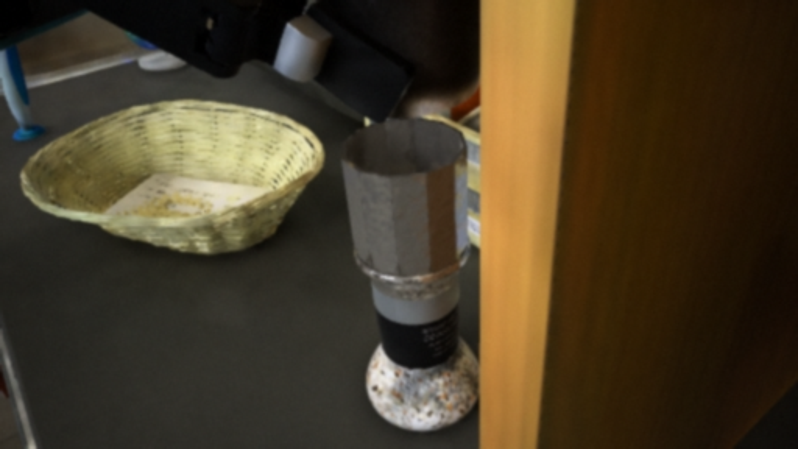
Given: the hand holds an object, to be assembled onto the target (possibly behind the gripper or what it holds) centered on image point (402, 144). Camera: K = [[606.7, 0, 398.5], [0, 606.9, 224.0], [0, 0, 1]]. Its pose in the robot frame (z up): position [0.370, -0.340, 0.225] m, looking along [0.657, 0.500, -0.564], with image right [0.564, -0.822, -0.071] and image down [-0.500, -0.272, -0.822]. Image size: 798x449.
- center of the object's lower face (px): (410, 88)
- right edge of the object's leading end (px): (479, 82)
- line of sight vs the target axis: 63°
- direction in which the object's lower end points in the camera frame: [0.10, 0.81, 0.58]
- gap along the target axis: 23.2 mm
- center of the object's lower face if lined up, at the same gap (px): (398, 88)
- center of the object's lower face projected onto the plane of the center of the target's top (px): (413, 144)

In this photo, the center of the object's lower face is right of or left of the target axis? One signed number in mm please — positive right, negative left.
4.3

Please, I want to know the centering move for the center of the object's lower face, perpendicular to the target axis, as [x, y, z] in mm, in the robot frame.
[-1.7, 4.1, 0.0]

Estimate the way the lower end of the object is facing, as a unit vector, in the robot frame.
[0.03, -0.01, -1.00]

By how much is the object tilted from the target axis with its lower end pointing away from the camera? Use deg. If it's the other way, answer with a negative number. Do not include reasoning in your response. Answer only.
1

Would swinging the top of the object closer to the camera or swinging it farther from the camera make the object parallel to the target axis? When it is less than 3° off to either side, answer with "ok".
ok

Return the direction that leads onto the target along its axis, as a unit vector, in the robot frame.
[0.00, 0.00, -1.00]
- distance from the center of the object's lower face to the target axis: 4.4 mm
